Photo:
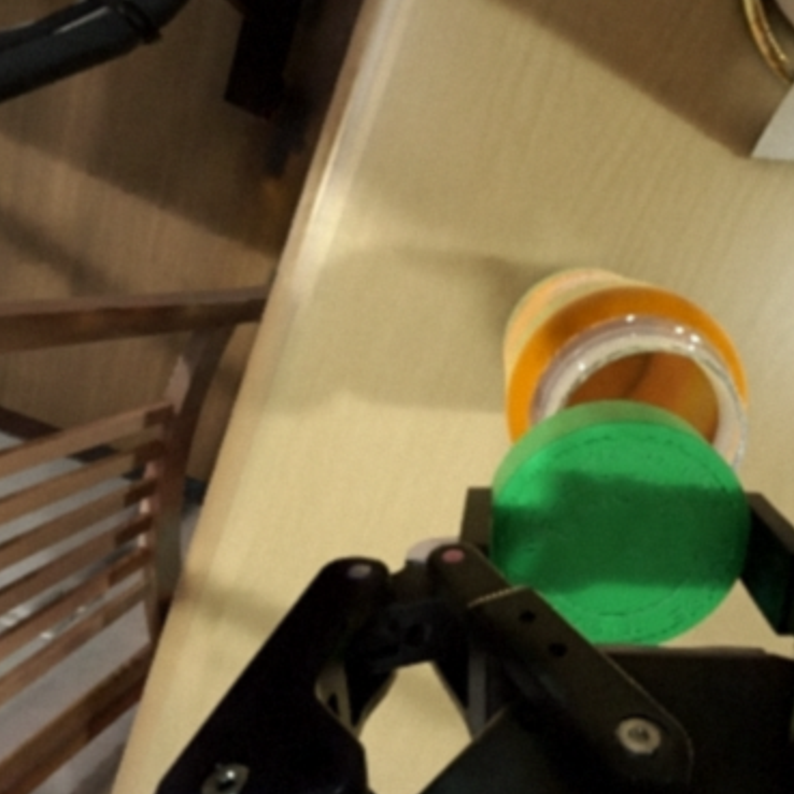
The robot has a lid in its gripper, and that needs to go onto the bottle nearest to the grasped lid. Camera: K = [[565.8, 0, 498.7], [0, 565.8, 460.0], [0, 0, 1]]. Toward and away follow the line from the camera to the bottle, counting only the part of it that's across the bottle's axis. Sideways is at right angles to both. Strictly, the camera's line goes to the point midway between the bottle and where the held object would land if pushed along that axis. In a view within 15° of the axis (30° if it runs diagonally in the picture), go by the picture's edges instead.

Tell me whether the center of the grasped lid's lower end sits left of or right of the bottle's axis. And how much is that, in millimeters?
21.1 mm left

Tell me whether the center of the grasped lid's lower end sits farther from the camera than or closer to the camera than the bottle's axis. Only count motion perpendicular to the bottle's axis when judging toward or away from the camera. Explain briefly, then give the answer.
Leading end at (605, 516), bottle at (647, 444)
Gap along the axis ≈ 18.3 mm
Pushed straight on, it lands at (596, 491)
Its miss has a component of 18.6 px farther from the camera
Scale that way ≈ 2.89 px/mm
Offset = 18.6 / 2.89 = 6.4 mm
Answer: farther

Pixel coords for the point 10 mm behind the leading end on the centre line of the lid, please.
(612, 533)

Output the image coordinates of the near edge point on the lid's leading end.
(549, 416)

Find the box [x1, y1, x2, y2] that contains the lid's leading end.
[486, 400, 726, 615]

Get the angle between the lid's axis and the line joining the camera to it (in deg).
29
